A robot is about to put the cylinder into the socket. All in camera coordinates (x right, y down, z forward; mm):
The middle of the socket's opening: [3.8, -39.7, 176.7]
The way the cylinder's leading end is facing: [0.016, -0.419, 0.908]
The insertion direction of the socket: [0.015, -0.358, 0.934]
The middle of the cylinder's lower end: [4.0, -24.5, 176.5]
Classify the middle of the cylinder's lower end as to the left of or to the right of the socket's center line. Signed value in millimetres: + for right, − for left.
0.3
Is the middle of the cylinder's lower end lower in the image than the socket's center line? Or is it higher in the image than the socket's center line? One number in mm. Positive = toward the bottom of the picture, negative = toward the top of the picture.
14.1
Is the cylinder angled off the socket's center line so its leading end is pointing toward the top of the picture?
yes
